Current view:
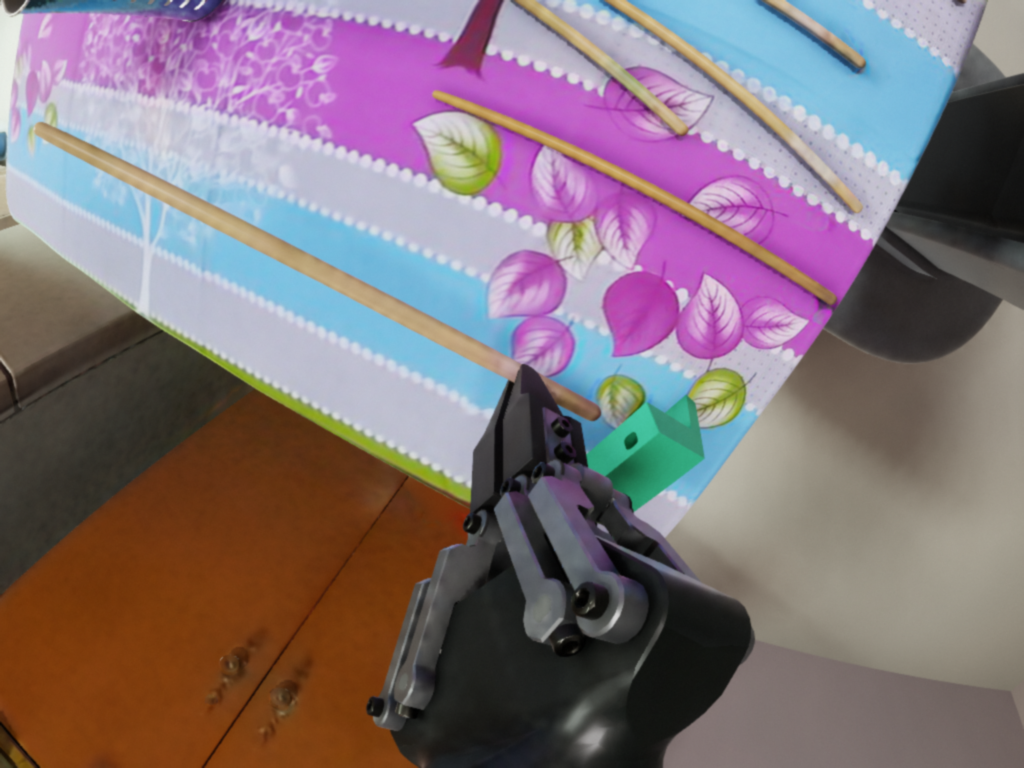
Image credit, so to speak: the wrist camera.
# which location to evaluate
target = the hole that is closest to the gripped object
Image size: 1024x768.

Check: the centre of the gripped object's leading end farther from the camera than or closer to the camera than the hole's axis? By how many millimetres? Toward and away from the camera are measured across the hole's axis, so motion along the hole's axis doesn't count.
closer, 10 mm
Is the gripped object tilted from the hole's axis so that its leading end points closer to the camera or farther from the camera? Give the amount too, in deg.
closer, 1°
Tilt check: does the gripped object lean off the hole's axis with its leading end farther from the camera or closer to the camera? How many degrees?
closer, 1°
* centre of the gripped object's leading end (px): [598, 415]
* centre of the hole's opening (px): [630, 440]
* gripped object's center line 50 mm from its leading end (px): [494, 360]
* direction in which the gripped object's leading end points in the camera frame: [0.80, 0.41, 0.44]
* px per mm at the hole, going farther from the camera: 1.5
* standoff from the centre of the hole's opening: 31 mm
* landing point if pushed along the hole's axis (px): [647, 441]
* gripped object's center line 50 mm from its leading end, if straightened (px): [496, 360]
